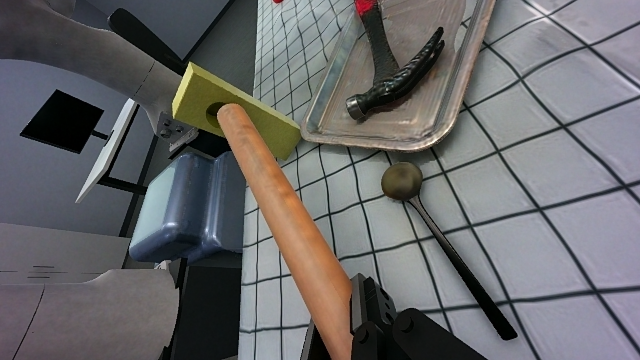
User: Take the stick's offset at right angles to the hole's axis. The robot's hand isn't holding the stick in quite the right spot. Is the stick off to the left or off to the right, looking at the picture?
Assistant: It's off to the right.
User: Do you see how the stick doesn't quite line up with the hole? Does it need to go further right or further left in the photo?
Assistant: It needs to go further left.
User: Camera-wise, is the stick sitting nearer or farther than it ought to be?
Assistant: nearer
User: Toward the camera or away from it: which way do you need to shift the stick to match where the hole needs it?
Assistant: Away
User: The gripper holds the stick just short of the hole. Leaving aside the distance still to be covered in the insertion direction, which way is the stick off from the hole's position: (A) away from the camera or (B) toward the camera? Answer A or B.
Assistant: B
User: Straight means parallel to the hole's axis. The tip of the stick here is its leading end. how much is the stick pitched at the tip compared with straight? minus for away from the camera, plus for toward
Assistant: +11°
